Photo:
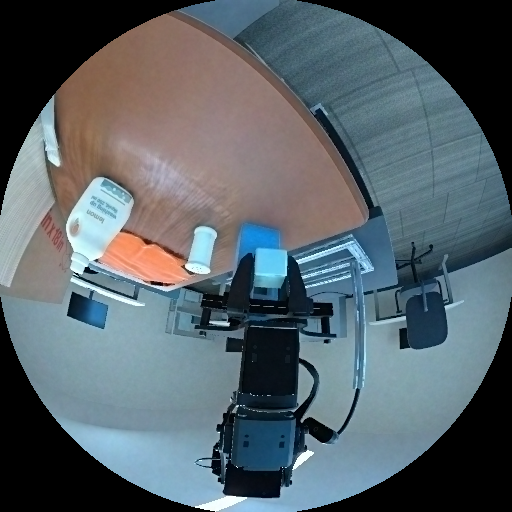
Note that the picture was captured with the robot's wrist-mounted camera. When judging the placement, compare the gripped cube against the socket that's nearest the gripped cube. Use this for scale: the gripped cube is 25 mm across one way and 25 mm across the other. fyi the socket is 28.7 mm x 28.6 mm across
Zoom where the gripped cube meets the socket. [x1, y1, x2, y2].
[220, 240, 320, 340]
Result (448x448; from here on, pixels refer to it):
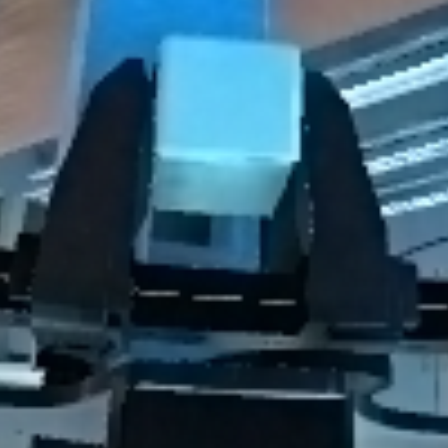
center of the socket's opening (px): (170, 176)
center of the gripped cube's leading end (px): (217, 157)
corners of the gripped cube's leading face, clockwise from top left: (159, 97), (279, 106), (279, 220), (149, 211)
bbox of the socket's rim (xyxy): [97, 103, 237, 250]
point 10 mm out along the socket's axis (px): (184, 162)
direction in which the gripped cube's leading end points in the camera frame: [-0.03, 0.52, 0.86]
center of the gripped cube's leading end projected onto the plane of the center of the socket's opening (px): (192, 180)
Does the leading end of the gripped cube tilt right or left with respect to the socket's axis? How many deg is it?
right, 13.2°
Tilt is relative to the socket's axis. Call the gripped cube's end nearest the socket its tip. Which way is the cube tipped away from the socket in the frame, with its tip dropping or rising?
dropping
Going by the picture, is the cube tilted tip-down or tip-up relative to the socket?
tip-down
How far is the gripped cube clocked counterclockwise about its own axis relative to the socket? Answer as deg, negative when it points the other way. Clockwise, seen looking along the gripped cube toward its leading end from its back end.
0.0
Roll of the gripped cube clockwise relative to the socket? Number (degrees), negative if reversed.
0.0
